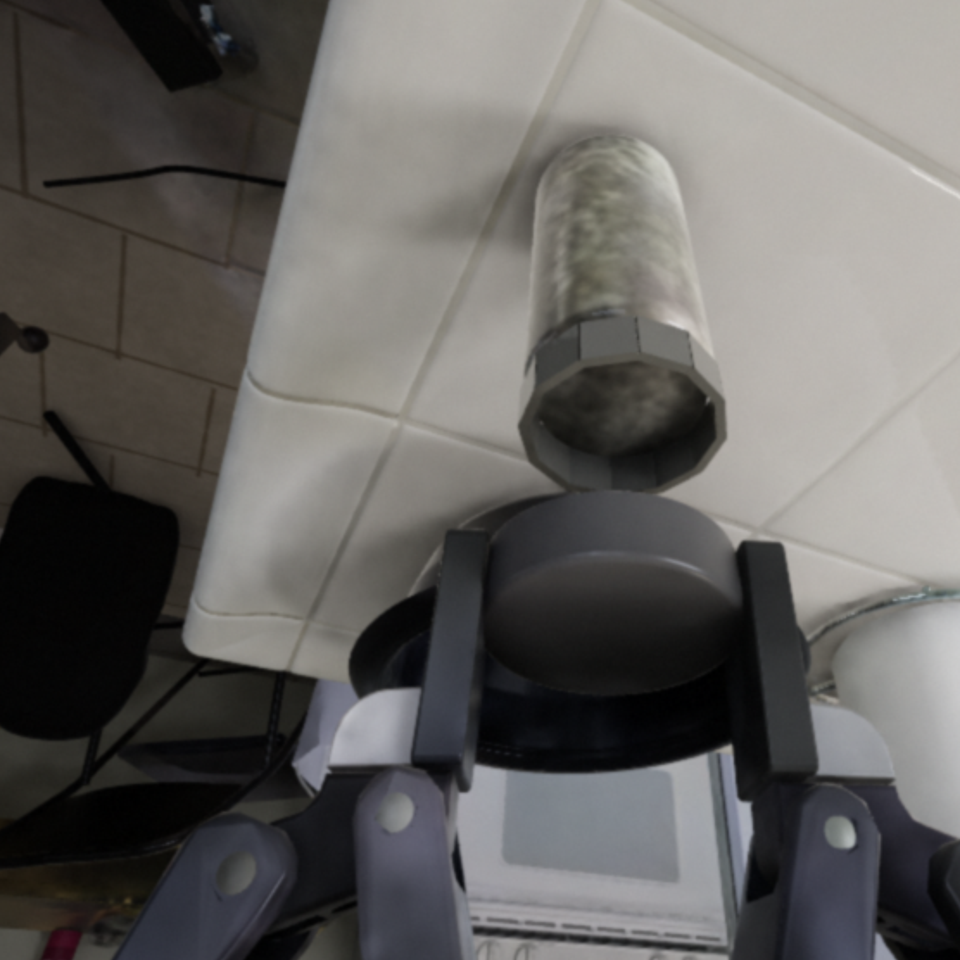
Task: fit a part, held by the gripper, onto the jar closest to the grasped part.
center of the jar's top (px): (623, 433)
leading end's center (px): (609, 570)
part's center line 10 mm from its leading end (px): (610, 620)
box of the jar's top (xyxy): [519, 352, 727, 499]
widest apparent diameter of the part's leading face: 253 px
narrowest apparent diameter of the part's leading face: 145 px
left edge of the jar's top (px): (518, 439)
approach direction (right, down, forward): [-0.02, -0.72, 0.69]
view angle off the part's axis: 56 degrees
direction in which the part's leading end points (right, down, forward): [0.00, -0.71, 0.71]
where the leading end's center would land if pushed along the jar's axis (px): (605, 476)
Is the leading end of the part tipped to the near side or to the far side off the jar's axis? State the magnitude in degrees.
far side, 1 degree
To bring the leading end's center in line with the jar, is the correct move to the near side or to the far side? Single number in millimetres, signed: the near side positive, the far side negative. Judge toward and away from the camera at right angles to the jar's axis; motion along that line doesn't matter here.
12
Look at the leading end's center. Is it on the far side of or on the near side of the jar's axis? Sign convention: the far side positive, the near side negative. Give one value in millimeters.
12
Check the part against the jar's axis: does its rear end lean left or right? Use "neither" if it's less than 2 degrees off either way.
neither
